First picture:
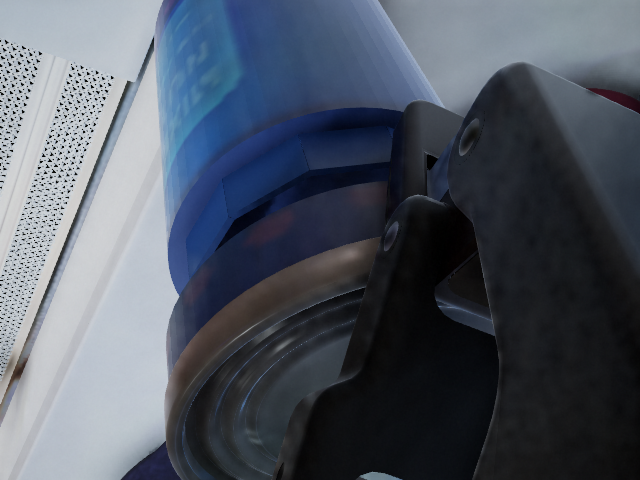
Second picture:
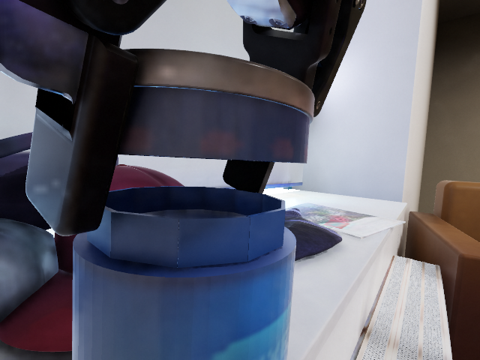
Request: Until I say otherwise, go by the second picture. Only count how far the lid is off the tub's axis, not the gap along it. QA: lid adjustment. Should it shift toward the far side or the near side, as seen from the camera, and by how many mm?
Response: Far side, 3.1 mm
